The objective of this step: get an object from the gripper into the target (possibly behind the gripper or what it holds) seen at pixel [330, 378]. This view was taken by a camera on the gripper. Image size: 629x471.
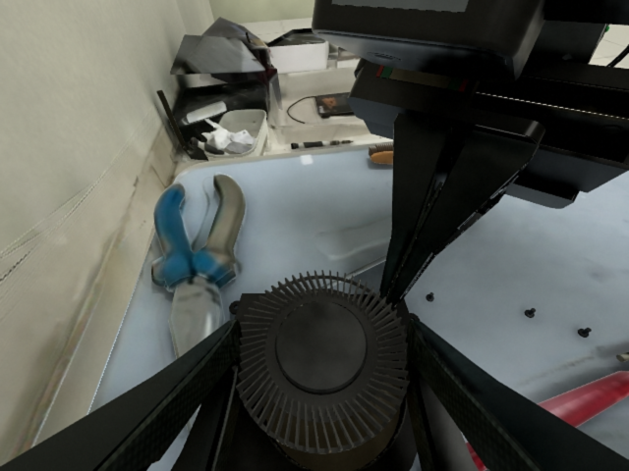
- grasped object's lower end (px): (321, 347)
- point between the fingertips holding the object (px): (321, 337)
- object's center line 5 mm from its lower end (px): (320, 341)
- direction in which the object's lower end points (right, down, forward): [0.04, 0.69, 0.73]
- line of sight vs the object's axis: 22°
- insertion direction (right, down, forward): [0.06, 0.66, 0.75]
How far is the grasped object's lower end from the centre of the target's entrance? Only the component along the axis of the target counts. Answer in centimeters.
Can't tell exactly from nearly end-on: about 2.60 to 4.00 cm. A look from the side would help.
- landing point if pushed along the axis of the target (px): (323, 372)
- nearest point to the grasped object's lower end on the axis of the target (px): (329, 354)
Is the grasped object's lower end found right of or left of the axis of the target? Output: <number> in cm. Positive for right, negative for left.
-0.25
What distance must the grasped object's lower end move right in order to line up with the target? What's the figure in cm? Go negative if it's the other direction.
0.25
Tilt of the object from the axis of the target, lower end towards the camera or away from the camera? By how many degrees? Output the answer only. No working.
towards, 2°
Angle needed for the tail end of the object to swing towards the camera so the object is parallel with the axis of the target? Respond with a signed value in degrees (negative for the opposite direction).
2
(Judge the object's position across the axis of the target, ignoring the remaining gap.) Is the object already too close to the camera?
No
